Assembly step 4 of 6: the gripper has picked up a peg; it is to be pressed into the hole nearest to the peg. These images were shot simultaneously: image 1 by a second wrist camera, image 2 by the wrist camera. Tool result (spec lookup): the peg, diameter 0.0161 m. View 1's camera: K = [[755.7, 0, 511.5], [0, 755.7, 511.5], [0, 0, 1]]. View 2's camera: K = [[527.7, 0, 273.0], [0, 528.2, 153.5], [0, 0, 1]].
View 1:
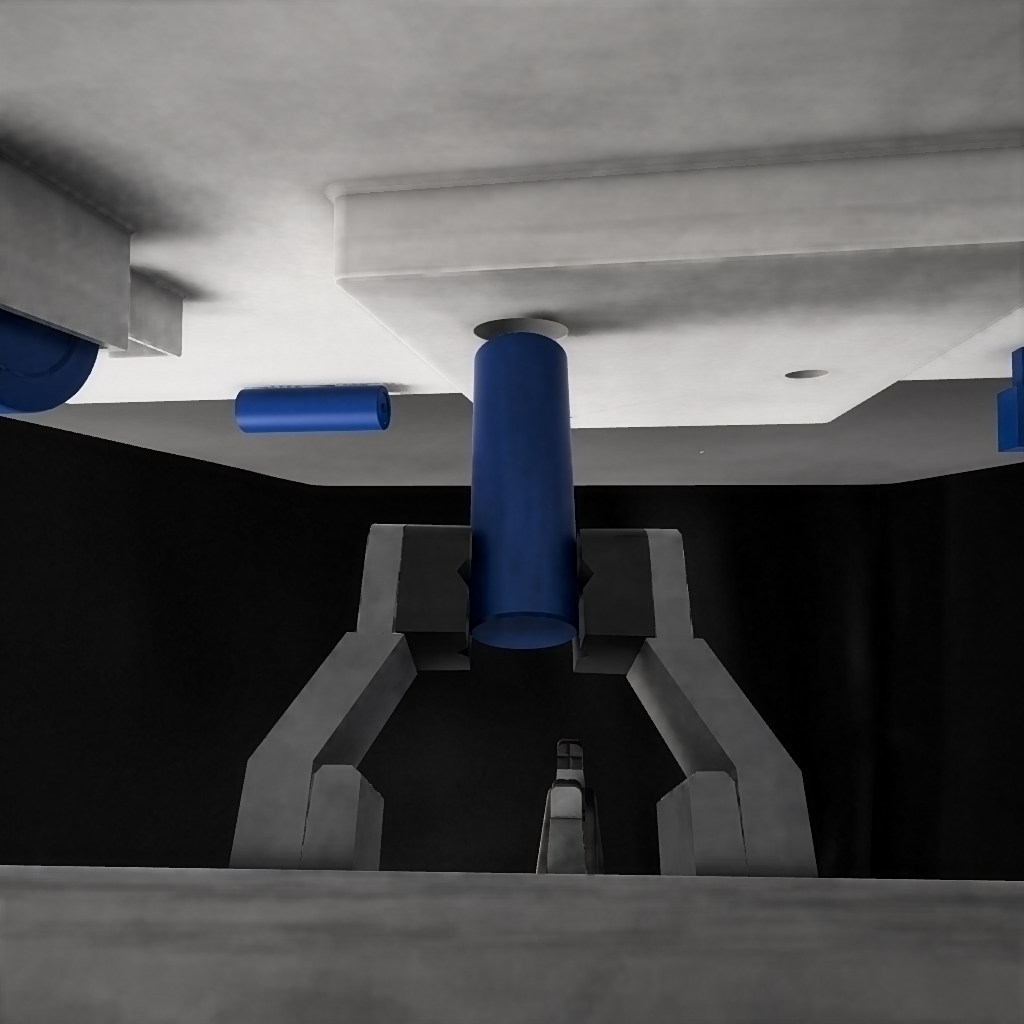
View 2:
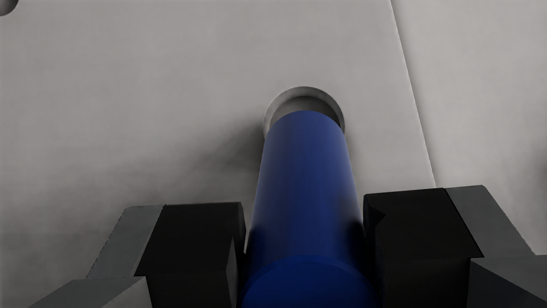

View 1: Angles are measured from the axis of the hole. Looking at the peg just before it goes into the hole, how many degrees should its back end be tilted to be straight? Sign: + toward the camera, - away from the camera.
-25°
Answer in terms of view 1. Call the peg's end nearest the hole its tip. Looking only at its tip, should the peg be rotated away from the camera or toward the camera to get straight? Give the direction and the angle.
Toward the camera, 25°
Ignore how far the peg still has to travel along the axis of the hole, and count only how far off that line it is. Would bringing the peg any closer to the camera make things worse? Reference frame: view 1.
Yes
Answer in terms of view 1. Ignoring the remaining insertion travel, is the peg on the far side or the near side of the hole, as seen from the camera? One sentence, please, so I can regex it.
It is on the near side.
